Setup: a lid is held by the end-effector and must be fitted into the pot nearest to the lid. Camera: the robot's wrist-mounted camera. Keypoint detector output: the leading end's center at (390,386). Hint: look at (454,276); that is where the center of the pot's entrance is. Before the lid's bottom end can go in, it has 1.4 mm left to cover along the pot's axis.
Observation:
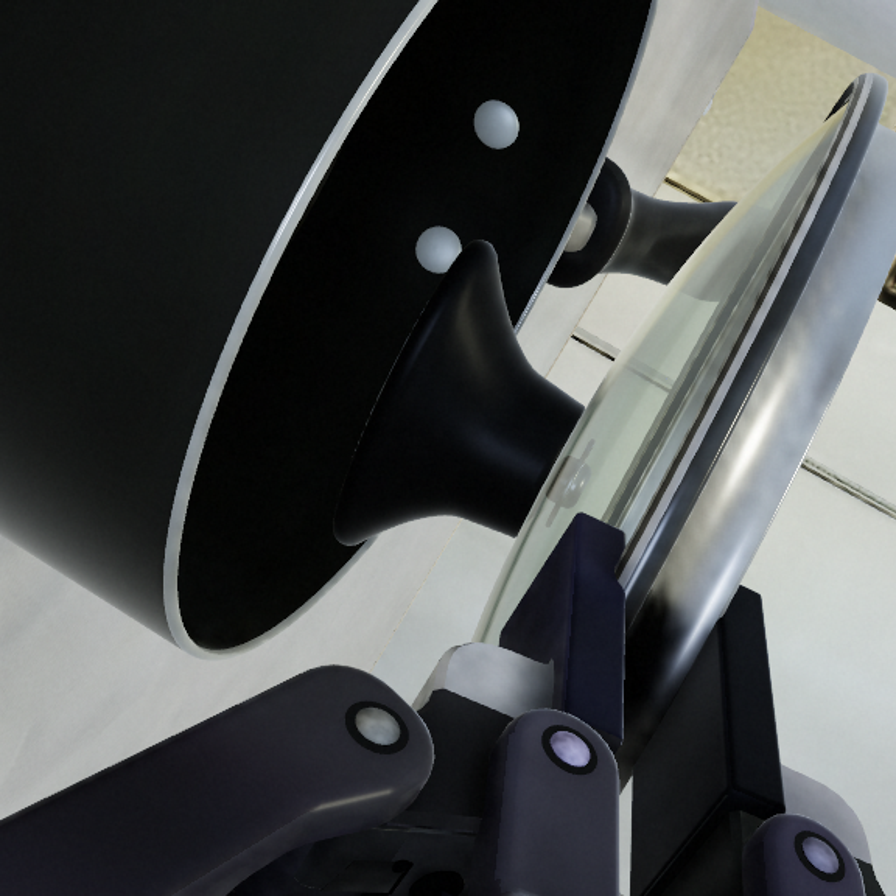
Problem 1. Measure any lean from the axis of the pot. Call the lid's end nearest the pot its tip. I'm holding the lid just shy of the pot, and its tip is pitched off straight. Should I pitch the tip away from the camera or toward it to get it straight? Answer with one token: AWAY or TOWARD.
AWAY
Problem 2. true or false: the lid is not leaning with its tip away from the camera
true
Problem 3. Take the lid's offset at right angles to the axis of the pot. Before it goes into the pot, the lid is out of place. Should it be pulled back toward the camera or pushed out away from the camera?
Pushed out
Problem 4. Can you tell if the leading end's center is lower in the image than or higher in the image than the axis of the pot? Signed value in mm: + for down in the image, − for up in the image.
23.3
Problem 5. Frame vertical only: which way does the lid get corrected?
Toward the top
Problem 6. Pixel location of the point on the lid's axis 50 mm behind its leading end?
(634,517)
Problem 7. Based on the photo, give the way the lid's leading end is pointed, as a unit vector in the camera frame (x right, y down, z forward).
[-0.88, -0.47, 0.00]
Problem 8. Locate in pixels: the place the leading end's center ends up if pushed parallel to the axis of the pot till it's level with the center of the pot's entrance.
(383,383)
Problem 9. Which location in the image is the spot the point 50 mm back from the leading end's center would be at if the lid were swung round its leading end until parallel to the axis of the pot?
(630,525)
